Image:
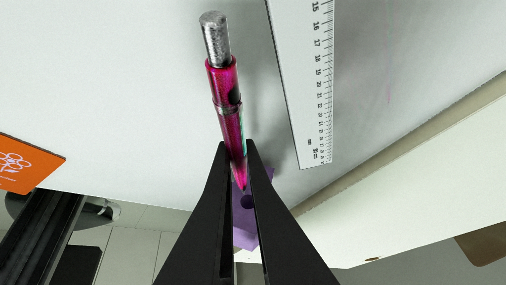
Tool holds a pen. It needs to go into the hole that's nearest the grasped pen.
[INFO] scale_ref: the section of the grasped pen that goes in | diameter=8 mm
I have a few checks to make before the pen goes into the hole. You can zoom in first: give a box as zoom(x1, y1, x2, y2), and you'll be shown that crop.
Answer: zoom(190, 150, 290, 250)
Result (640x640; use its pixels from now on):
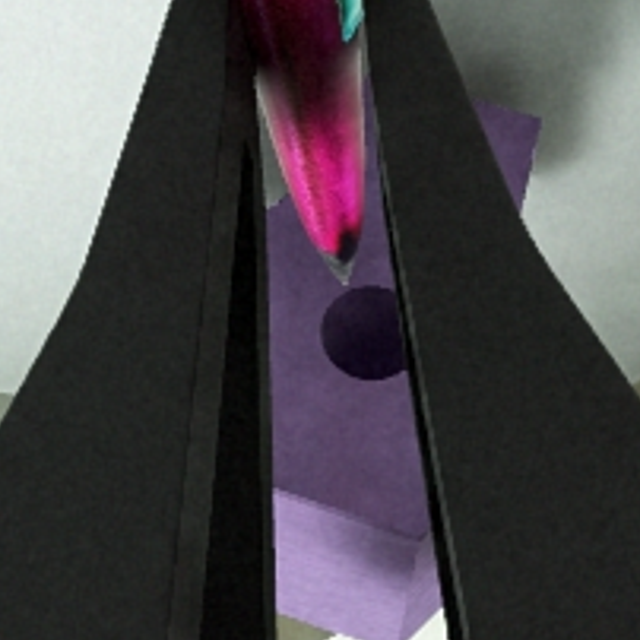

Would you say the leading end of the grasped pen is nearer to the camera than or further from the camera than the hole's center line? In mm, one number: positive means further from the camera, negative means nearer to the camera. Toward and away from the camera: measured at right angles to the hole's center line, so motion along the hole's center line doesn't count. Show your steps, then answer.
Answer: Leading end at x=344, y=280, hole at x=371, y=332
Gap along the axis ≈ 7.1 mm
Pushed straight in, it lands at x=343, y=306
Its miss has a component of 23.3 px further from the camera
Scale that way ≈ 6.91 px/mm
Offset = 23.3 / 6.91 = 3.4 mm
Answer: 3.4

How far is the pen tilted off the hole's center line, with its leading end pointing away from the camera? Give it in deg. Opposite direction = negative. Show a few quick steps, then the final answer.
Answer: Leading end at x=344, y=280
50 mm back along its center line: x=318, y=131
If it were straight, that would be at x=361, y=46
The difference has a component of 81.4 px nearer to the camera
At about 8.01 px/mm, that's 81.4 / 8.01 = 10.2 mm
Its rear end leans asin(10.2 / 50) = 12° that way, so its leading end points further from the camera
Answer: 12

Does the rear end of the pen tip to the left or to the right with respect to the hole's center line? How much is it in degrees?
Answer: 4° left
